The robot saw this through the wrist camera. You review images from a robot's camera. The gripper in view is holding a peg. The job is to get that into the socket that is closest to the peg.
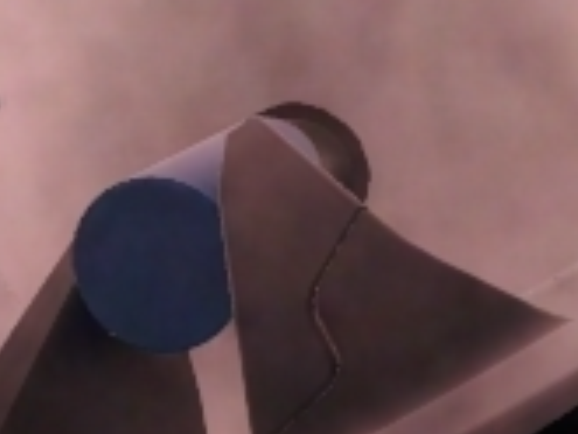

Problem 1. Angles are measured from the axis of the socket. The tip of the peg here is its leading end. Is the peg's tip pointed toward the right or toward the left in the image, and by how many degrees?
Toward the left, 4°
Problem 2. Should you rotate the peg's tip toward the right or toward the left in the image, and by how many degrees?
Toward the right, 4°
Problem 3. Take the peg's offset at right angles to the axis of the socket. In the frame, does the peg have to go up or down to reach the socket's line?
It has to go down in the frame.
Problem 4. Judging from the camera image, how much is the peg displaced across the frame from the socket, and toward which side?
2 mm toward the left
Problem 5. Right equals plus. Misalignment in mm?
-2 mm
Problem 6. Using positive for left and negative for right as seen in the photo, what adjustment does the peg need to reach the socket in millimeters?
-2 mm
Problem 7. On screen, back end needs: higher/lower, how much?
Lower, 3°
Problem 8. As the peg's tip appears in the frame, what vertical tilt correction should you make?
Tip tilted up
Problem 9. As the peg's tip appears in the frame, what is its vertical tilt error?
Tip tilted down
